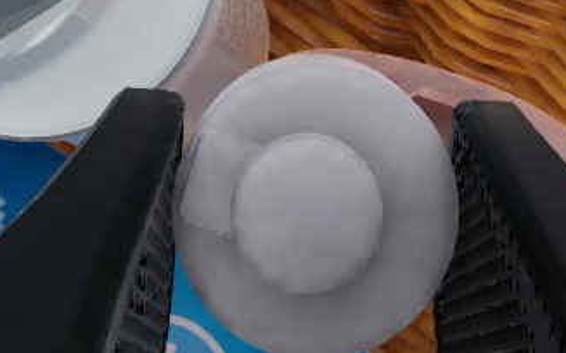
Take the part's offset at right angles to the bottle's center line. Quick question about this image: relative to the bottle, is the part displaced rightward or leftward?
It's displaced leftward.
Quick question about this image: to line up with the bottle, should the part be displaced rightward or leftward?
It should be displaced rightward.
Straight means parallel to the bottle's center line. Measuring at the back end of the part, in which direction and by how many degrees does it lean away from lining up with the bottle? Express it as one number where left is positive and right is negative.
-3°
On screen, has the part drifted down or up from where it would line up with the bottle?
Down
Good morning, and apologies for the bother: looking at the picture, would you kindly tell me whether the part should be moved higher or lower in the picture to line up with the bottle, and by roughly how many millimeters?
Higher, by 2 mm
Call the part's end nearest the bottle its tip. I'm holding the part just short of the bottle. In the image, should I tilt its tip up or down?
Down
